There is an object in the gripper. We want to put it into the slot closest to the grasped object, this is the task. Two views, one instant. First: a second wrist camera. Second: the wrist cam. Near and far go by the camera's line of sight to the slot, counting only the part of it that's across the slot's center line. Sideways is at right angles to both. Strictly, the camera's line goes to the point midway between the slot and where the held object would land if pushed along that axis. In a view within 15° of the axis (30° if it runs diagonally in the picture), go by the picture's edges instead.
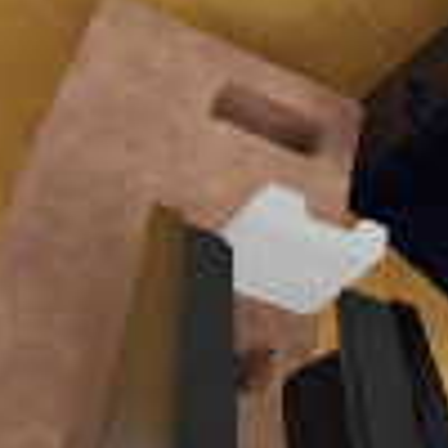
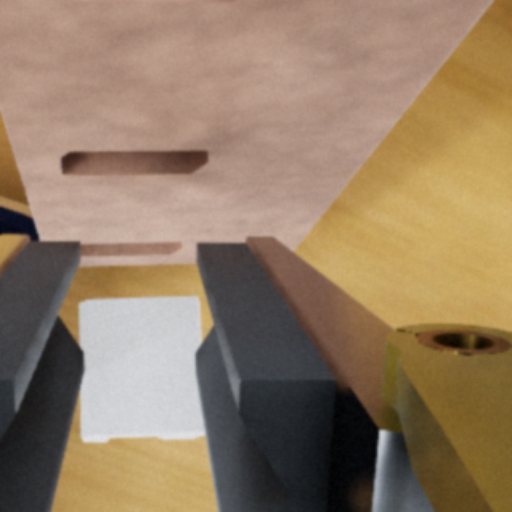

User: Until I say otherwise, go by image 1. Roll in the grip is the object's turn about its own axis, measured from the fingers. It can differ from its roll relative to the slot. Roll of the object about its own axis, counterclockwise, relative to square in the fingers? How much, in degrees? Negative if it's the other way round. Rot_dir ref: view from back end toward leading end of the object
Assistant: 2
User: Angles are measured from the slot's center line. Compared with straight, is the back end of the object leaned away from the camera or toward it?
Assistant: Toward the camera
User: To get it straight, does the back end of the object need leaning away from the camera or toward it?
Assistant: Away from the camera
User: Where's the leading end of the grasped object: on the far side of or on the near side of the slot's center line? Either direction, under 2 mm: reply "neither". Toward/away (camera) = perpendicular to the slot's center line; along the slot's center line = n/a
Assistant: neither
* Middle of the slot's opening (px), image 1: (205, 348)
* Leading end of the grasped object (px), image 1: (260, 280)
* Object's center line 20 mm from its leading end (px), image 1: (314, 228)
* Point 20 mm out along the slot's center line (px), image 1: (250, 290)
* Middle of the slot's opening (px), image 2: (134, 163)
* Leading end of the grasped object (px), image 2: (140, 304)
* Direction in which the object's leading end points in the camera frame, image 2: [-0.04, -0.98, 0.21]
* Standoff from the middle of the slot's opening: 23.3 mm
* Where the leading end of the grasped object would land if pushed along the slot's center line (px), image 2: (133, 163)
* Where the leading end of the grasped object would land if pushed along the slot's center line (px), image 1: (206, 347)
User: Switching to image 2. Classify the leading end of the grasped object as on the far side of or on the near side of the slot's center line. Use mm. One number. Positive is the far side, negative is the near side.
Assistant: 0.2
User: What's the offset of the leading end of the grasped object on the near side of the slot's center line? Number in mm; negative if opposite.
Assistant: -0.2
